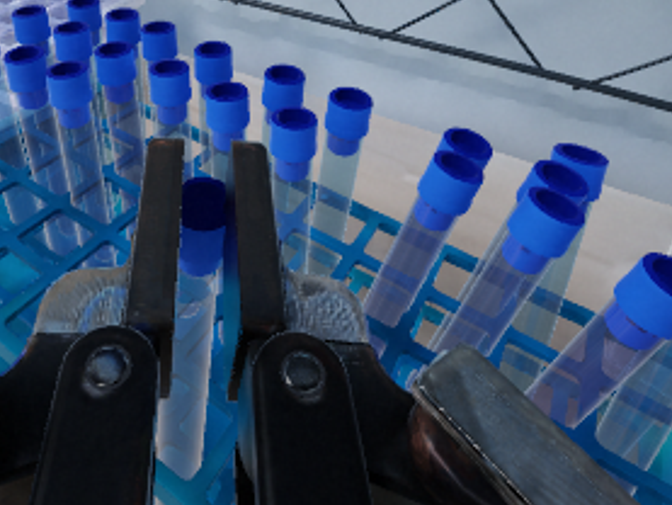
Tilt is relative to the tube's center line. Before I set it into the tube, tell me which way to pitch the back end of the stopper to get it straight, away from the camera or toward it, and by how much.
Away from the camera by 11°
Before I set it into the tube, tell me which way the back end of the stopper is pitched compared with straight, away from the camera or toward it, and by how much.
Toward the camera by 11°
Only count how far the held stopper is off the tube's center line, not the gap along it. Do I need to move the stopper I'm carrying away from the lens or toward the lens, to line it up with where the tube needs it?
I need to move it toward the lens.
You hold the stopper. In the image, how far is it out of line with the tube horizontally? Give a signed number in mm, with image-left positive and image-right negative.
-1.8 mm
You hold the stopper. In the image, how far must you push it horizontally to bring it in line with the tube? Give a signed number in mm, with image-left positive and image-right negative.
+1.8 mm
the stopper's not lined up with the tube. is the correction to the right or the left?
to the left
